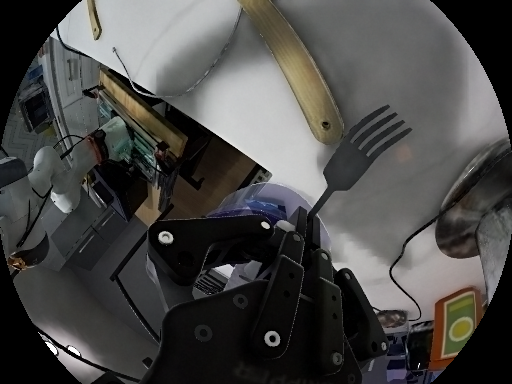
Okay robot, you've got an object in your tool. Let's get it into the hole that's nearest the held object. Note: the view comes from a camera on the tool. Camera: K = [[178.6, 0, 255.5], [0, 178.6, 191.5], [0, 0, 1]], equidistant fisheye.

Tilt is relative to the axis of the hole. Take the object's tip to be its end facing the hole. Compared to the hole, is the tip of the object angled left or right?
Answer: Left.
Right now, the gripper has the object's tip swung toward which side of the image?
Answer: Left
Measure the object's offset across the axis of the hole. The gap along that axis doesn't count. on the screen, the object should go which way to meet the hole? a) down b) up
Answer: a
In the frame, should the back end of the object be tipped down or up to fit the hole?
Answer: down
